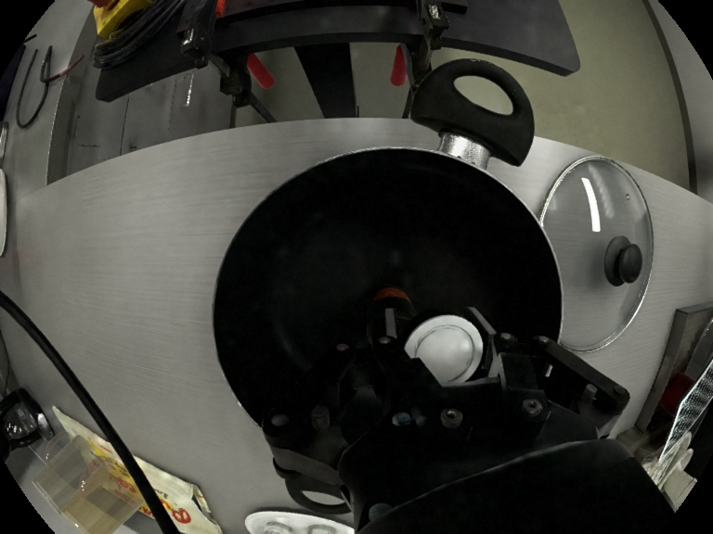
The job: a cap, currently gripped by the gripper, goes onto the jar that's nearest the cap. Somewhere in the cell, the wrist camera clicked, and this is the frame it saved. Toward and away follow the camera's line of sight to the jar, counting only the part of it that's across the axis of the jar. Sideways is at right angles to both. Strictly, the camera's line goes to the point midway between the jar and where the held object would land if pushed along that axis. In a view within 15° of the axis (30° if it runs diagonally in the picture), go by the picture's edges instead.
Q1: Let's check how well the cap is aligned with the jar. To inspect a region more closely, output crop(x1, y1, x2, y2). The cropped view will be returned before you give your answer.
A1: crop(300, 220, 500, 420)
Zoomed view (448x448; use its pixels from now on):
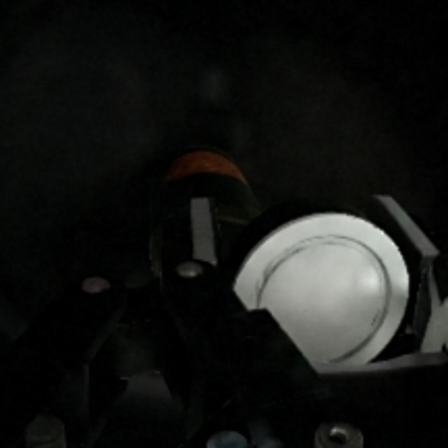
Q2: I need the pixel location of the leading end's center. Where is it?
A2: (306, 279)
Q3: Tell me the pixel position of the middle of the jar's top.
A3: (219, 273)
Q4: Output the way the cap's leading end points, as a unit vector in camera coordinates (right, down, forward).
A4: [0.05, -0.11, 0.99]
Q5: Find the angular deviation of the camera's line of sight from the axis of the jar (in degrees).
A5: 26°
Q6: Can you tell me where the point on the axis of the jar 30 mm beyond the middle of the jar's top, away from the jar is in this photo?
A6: (231, 323)
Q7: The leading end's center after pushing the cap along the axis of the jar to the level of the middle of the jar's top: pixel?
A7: (277, 226)
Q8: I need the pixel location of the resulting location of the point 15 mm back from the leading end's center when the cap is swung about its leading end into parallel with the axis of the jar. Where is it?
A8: (322, 308)
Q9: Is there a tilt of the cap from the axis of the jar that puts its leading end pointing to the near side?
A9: No
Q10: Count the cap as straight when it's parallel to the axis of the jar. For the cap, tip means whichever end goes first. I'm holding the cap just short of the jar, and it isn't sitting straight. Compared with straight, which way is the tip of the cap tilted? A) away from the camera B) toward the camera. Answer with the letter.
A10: A
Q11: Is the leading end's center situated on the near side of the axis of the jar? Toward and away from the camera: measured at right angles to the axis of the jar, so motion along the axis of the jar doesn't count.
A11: Yes
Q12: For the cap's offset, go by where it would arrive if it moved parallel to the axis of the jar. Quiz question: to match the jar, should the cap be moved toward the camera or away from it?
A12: Away from it
